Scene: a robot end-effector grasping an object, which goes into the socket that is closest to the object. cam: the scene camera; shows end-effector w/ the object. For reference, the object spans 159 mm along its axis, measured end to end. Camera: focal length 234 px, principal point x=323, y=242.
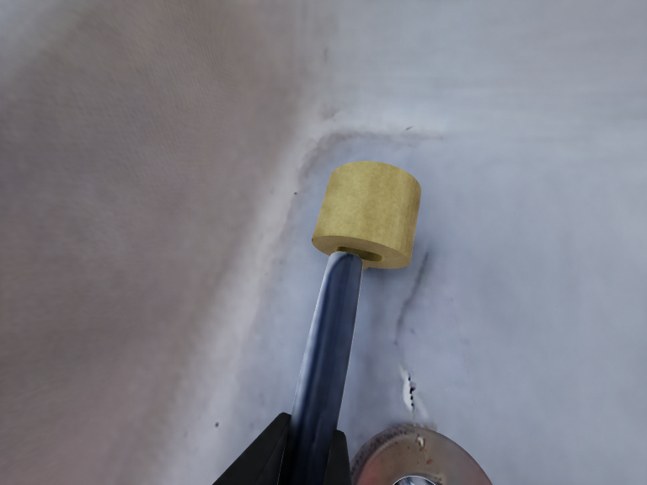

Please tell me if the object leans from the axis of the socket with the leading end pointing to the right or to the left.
left
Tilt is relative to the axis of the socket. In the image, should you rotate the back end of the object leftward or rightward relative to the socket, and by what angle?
Leftward, 2°
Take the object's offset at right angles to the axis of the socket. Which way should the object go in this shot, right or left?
It should go right.
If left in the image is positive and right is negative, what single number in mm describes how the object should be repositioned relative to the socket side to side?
-4 mm
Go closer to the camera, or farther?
Farther.
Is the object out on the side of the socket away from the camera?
No
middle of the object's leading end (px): x=347, y=253
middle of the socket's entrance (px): x=358, y=254
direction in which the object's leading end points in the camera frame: [0.22, -0.92, 0.33]
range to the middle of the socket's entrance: 9.0 cm
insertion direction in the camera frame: [0.25, -0.93, 0.27]
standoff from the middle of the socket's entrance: 1 mm
